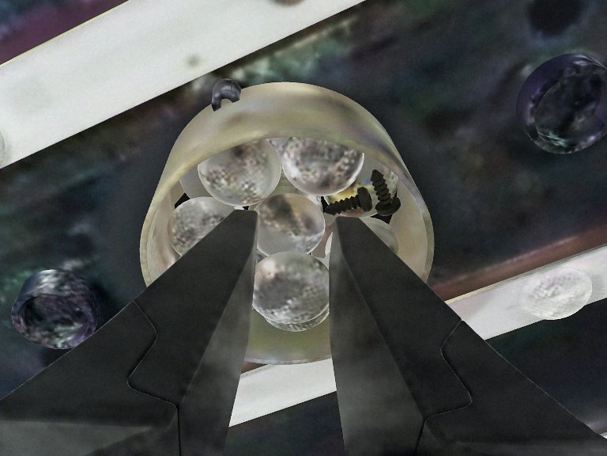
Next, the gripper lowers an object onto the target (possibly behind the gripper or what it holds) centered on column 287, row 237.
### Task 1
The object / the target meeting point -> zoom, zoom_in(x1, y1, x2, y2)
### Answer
zoom_in(220, 180, 380, 340)
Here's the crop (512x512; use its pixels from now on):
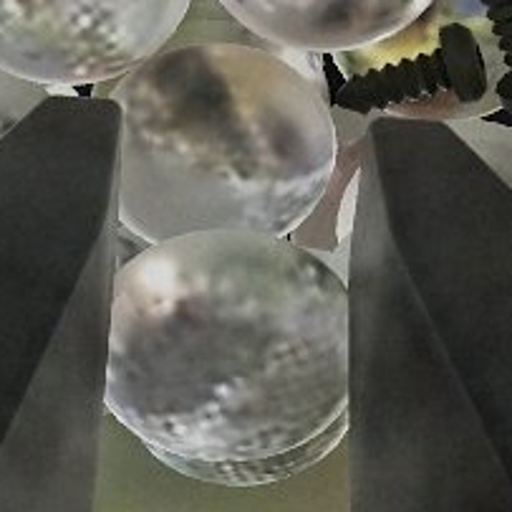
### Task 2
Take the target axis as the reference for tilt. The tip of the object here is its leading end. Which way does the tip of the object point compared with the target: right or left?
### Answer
Right
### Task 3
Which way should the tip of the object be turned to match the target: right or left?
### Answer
Left
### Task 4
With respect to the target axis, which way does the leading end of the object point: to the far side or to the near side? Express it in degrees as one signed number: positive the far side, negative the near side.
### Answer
0.8
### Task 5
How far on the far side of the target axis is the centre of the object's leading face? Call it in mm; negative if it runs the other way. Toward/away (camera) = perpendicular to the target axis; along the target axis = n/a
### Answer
0.5
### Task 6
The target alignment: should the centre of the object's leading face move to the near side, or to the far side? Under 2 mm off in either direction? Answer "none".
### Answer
none
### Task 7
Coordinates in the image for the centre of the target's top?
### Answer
(215, 184)
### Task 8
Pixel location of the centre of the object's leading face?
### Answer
(226, 337)
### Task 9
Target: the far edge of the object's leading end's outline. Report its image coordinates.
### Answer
(233, 441)
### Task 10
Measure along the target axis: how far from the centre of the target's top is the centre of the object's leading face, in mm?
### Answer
14.1 mm
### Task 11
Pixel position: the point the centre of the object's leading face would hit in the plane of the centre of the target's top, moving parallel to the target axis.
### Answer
(216, 190)
